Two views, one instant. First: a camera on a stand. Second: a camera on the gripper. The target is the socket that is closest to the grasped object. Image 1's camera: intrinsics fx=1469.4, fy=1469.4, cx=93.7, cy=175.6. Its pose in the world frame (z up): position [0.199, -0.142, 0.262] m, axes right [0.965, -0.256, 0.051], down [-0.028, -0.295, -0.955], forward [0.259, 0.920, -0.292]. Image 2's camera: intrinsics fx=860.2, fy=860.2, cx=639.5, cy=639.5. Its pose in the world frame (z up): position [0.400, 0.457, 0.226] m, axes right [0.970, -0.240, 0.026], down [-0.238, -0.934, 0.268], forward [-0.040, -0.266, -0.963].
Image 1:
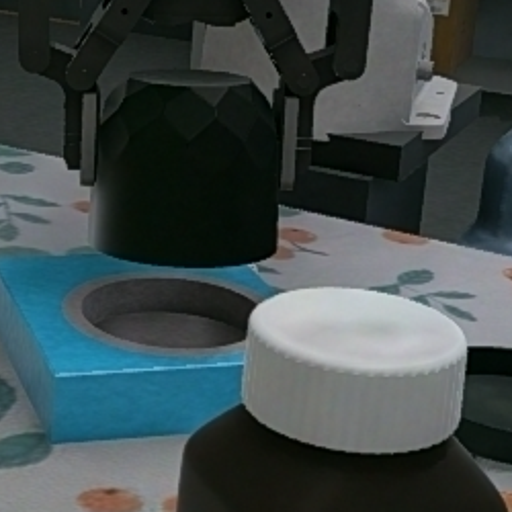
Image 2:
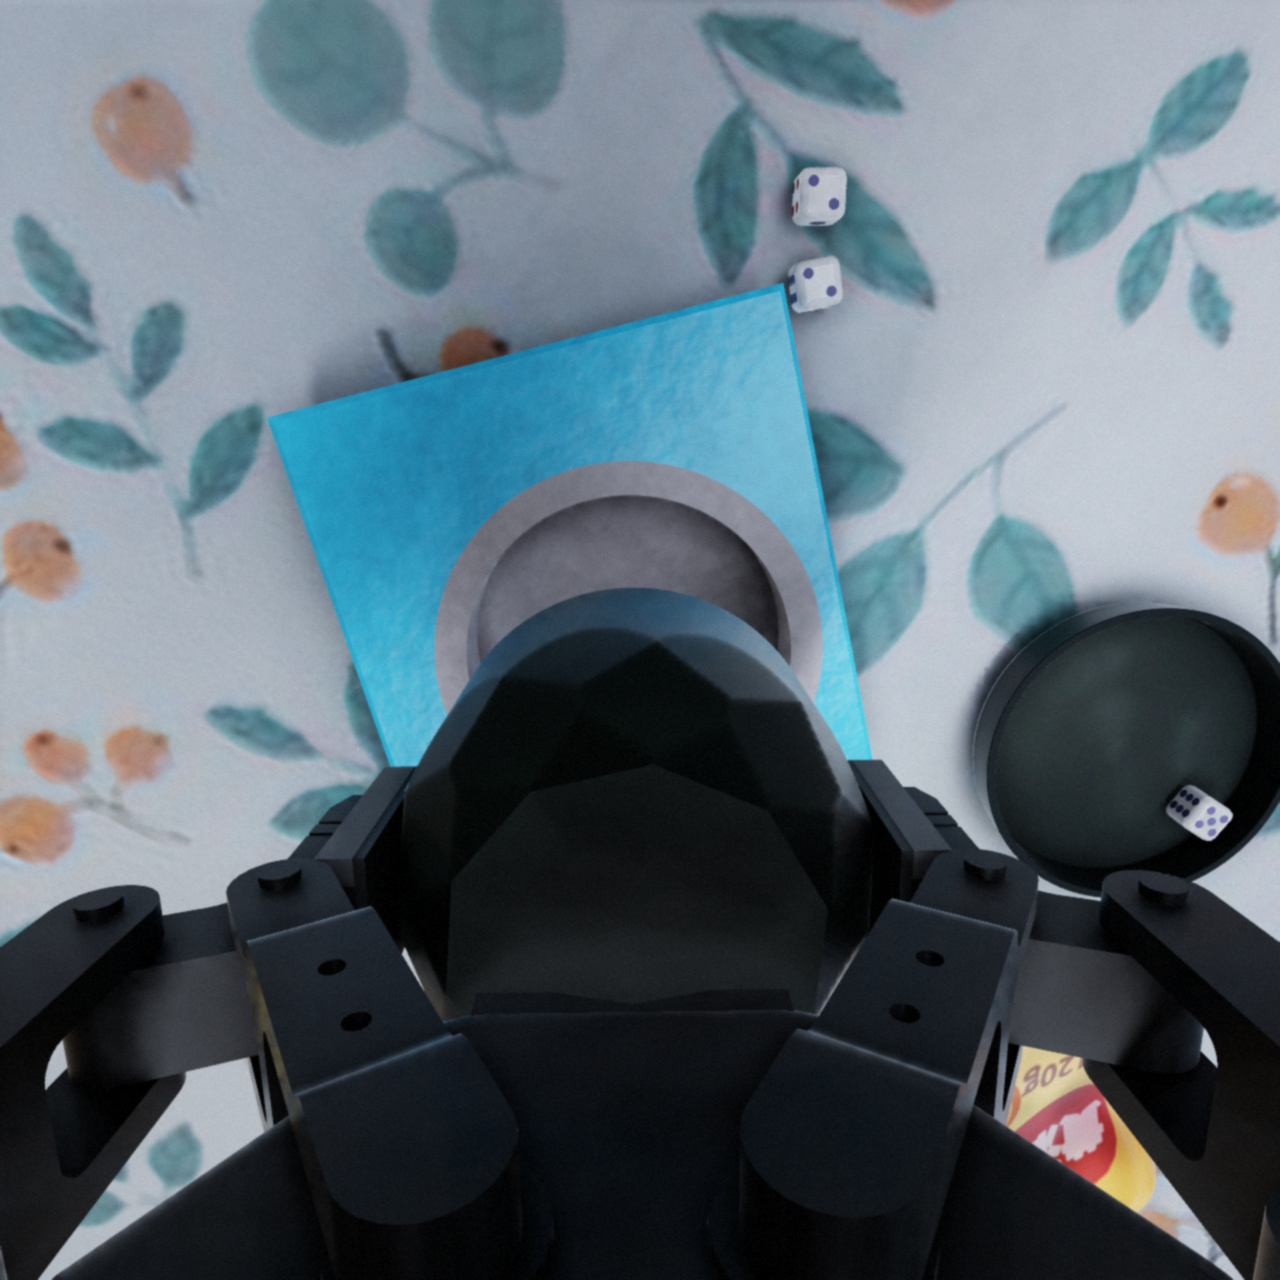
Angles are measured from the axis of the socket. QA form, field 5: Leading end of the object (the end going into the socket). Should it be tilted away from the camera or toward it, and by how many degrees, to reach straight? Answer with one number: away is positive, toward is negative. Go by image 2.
-5°
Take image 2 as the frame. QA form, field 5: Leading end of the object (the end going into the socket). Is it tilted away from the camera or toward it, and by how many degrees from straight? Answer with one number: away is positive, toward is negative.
5°
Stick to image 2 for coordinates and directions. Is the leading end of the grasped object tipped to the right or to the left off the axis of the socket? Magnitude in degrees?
right, 1 degree
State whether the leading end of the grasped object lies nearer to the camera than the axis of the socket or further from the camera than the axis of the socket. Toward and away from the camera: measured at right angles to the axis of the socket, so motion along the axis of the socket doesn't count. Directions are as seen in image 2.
further
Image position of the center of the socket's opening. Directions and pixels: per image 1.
[172, 311]
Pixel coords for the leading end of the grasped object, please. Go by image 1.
[182, 242]
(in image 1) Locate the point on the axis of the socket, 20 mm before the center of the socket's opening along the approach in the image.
[176, 266]
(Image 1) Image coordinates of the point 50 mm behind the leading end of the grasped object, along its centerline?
[187, 120]
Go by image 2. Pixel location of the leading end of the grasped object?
[634, 774]
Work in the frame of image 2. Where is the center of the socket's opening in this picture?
[629, 658]
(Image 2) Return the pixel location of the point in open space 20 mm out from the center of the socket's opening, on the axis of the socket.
[630, 685]
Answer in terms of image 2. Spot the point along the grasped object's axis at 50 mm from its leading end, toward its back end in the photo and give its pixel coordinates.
[635, 888]
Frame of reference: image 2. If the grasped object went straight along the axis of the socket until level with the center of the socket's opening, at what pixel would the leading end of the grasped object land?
[631, 713]
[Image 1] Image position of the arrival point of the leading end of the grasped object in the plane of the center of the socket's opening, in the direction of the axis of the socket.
[176, 324]
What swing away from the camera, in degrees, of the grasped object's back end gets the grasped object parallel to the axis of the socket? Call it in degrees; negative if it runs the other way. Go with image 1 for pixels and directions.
-5
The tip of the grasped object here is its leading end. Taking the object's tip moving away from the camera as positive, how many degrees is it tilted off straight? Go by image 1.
-5°
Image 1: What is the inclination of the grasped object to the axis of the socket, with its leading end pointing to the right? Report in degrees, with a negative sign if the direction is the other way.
1
